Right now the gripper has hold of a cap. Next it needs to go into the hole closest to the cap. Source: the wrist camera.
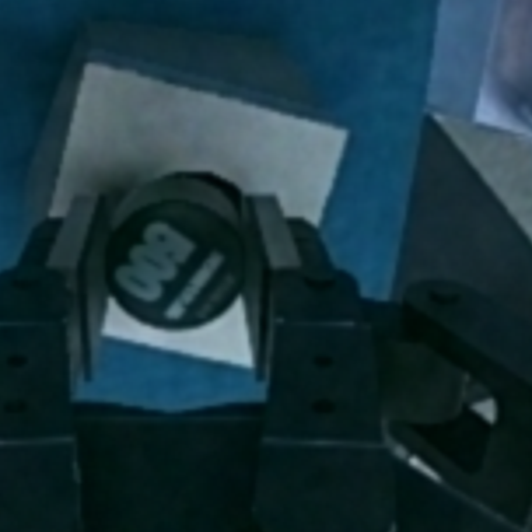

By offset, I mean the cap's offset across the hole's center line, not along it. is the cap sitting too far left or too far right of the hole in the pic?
too far left
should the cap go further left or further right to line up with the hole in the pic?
further right
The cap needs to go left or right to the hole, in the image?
Right
